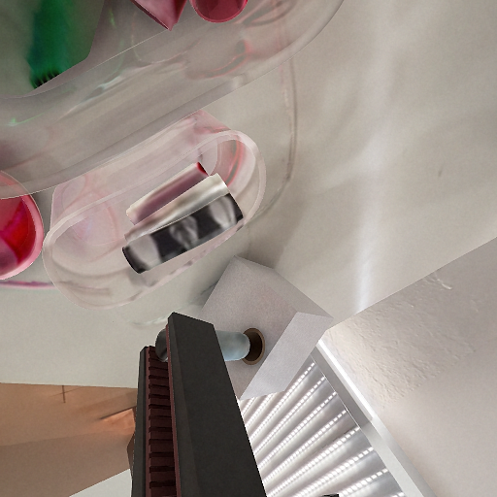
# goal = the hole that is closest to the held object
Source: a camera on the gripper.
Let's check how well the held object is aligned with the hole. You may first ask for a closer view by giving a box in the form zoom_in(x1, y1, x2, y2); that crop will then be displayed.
zoom_in(190, 290, 290, 390)
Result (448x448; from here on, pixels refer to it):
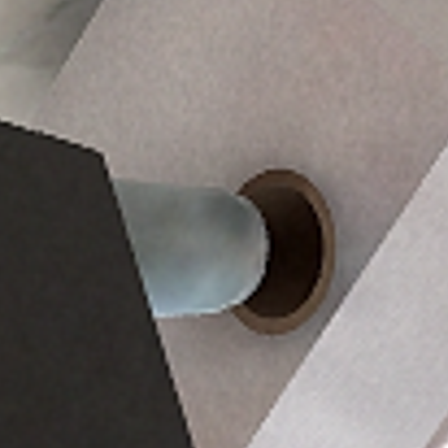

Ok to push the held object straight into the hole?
Not yet. Move the held object 4.3 mm toward the viewer. Then slide it straight in.
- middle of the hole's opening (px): (274, 250)
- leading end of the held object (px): (228, 249)
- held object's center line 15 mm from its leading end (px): (148, 247)
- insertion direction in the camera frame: [0.64, 0.26, 0.73]
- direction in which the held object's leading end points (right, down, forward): [0.63, 0.27, 0.73]
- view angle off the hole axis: 39°
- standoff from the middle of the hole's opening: 4.1 mm
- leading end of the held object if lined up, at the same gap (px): (253, 250)
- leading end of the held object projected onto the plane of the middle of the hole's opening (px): (249, 249)
